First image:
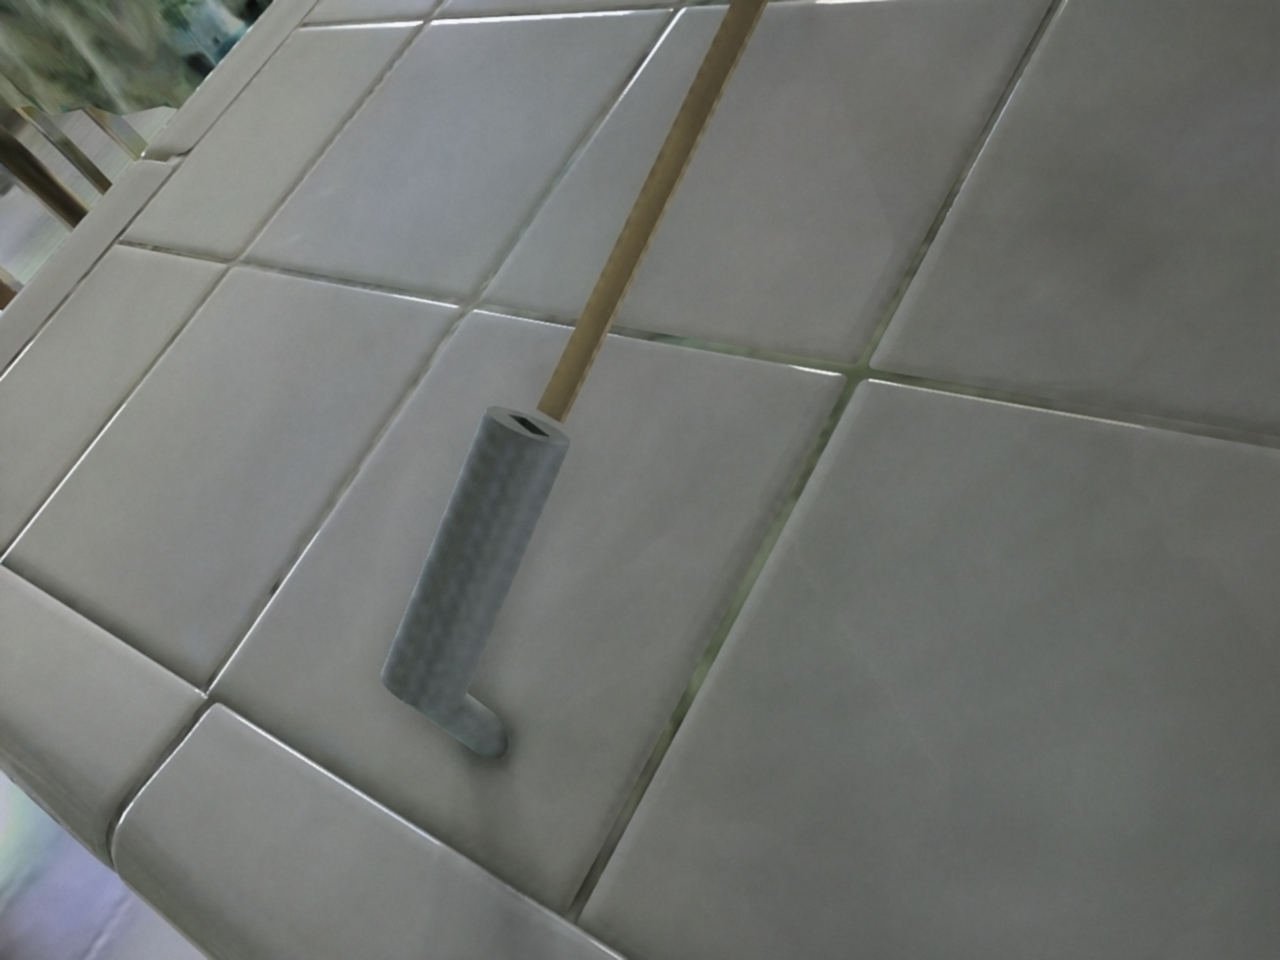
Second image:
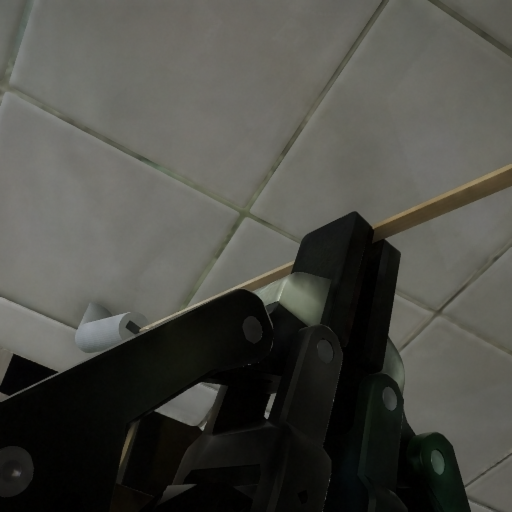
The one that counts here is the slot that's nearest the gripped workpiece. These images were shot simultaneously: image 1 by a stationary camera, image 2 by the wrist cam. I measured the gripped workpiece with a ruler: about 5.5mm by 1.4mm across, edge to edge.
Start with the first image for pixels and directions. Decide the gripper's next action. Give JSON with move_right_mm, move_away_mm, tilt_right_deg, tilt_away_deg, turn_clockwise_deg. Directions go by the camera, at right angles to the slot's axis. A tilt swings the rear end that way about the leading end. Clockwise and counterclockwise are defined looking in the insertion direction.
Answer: {"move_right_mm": -2.6, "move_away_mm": 2.7, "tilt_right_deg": -3, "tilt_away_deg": -6, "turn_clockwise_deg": 14}
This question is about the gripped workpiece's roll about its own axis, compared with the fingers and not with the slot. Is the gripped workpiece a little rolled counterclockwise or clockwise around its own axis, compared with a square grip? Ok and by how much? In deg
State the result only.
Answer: Counterclockwise, 11°
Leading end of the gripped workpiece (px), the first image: (549, 416)
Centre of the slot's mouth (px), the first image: (528, 425)
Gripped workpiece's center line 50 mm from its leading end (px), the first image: (689, 127)
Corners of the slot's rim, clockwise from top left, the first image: (506, 413), (525, 417), (550, 437), (532, 433)
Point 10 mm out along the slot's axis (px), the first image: (551, 369)
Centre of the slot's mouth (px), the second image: (134, 328)
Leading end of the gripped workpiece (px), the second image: (145, 332)
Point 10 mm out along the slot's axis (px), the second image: (145, 326)
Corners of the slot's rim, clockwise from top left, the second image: (129, 319), (144, 330), (139, 337), (125, 327)
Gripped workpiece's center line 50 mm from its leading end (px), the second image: (211, 304)
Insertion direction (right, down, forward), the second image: [-0.61, 0.19, 0.77]
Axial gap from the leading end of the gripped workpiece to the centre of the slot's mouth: 3.3 mm
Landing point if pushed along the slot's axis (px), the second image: (141, 333)
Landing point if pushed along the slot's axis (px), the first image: (542, 434)
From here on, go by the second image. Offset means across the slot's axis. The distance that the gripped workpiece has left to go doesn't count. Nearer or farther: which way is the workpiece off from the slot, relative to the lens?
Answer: Farther
